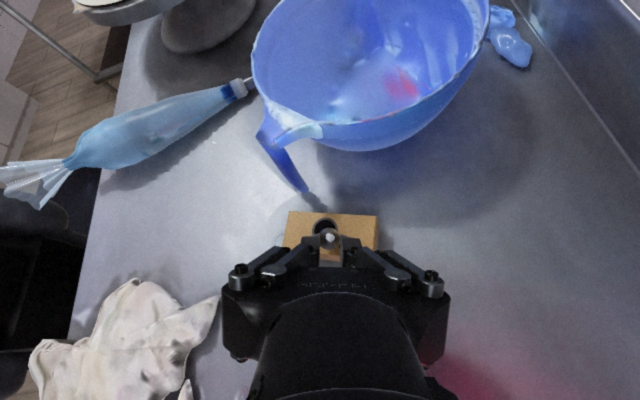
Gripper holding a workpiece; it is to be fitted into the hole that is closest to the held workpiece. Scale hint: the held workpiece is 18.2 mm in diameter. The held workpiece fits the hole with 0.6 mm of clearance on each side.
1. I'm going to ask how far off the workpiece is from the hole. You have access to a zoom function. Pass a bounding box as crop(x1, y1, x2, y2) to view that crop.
crop(280, 200, 380, 300)
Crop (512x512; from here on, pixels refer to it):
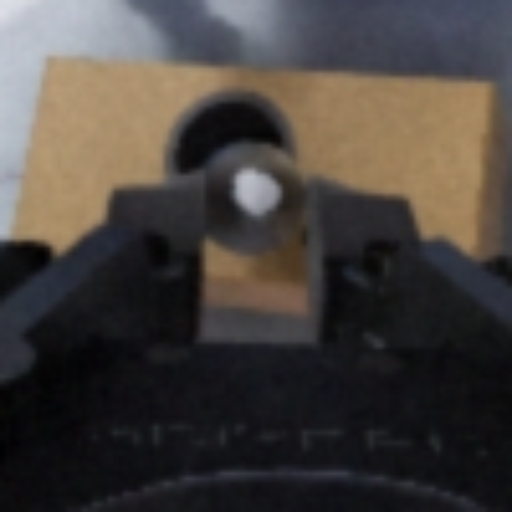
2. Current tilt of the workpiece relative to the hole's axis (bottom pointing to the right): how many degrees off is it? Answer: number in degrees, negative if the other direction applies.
-16
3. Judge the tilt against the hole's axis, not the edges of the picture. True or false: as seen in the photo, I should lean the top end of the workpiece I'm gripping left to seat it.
True
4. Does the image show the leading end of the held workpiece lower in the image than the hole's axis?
yes
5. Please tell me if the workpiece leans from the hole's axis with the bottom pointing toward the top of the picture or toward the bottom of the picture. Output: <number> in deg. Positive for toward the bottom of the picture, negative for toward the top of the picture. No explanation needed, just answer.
-13
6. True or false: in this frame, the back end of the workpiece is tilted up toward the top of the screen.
False
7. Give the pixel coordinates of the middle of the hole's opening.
(229, 154)
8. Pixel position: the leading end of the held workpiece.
(249, 197)
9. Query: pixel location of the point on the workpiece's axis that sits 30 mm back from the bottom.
(257, 191)
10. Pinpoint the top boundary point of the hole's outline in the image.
(228, 101)
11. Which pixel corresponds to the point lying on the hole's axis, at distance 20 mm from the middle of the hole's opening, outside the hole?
(196, 119)
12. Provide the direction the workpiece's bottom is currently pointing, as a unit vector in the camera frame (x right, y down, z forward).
[-0.01, 0.16, 0.99]
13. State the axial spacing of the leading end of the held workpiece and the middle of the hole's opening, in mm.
12.3 mm
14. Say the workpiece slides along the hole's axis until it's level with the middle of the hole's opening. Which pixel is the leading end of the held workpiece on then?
(267, 216)
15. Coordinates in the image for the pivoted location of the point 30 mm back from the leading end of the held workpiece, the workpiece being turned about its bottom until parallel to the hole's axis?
(196, 144)
